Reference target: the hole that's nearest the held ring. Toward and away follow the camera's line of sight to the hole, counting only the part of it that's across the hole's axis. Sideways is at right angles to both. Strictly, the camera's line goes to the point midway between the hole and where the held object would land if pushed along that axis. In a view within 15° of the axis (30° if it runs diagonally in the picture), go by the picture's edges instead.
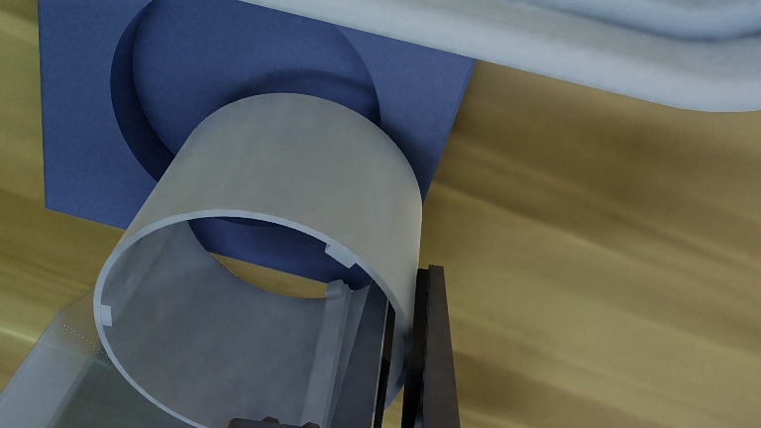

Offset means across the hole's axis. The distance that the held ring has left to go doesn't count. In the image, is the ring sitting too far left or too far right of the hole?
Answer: Right
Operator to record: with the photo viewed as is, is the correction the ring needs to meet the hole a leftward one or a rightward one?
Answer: Leftward
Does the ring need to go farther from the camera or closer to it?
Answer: Closer to the camera, by 22 mm.
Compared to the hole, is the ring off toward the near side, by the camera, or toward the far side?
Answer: Toward the far side, 22 mm.
